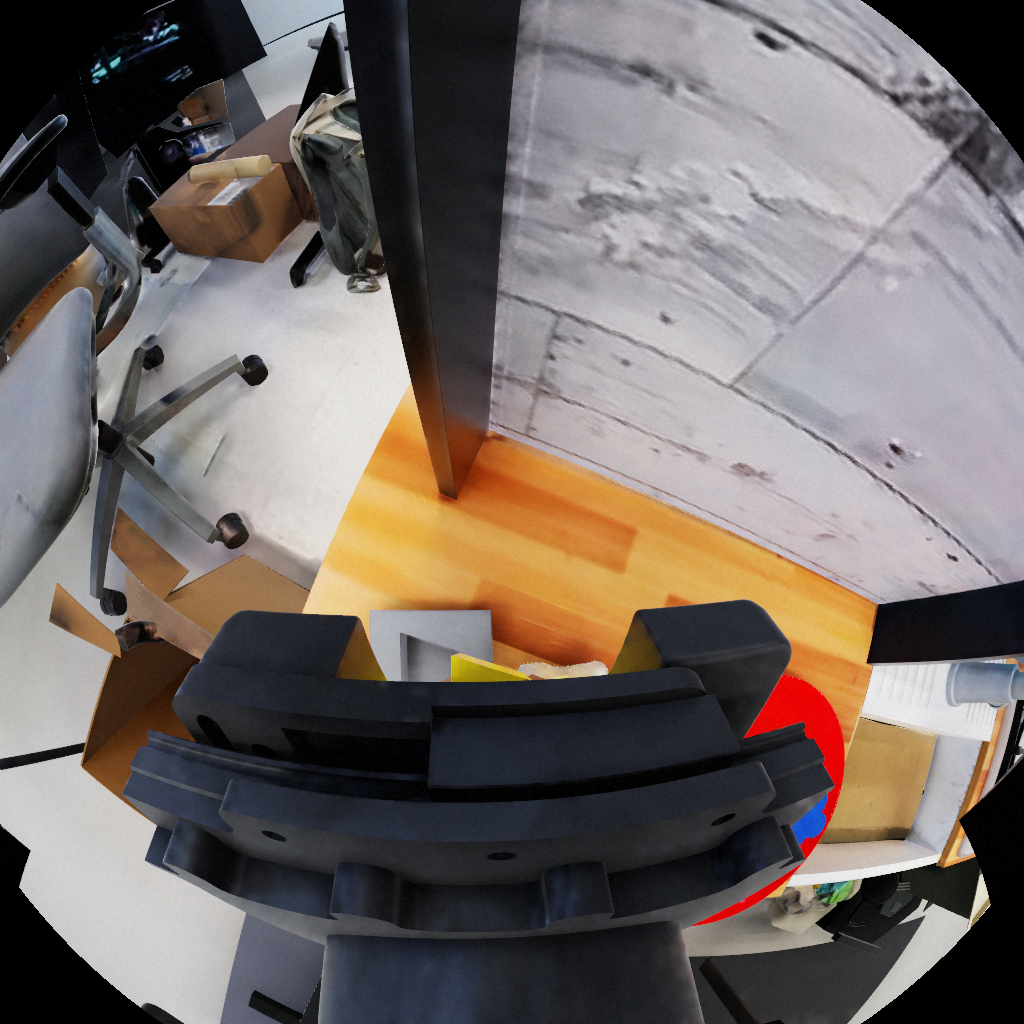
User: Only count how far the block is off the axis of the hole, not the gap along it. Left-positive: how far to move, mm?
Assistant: 29 mm
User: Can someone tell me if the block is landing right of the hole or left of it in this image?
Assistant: It's landing right of it.
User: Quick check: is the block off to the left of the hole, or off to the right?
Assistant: It's off to the right.
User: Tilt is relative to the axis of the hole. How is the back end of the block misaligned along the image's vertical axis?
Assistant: Tilted up
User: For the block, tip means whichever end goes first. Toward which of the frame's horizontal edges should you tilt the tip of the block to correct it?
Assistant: Toward the top edge
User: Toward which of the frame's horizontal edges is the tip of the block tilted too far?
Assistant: Toward the bottom edge
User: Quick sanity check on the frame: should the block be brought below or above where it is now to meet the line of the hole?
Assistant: Above
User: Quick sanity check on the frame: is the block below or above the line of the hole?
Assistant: Below
